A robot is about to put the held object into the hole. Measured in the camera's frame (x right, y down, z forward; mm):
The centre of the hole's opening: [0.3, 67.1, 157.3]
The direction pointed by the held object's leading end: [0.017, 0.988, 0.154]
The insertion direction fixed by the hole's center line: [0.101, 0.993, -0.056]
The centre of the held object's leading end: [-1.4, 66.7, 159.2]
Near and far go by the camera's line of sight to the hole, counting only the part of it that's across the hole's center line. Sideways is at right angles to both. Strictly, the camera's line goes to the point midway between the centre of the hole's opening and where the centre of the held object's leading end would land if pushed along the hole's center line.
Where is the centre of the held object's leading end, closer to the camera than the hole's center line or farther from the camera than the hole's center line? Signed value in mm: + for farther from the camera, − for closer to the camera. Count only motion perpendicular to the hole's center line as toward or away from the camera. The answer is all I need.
+2
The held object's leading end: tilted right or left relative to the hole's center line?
Left
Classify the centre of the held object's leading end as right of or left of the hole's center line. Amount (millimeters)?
2 mm left
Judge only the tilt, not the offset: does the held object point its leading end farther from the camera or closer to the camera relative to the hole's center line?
Farther
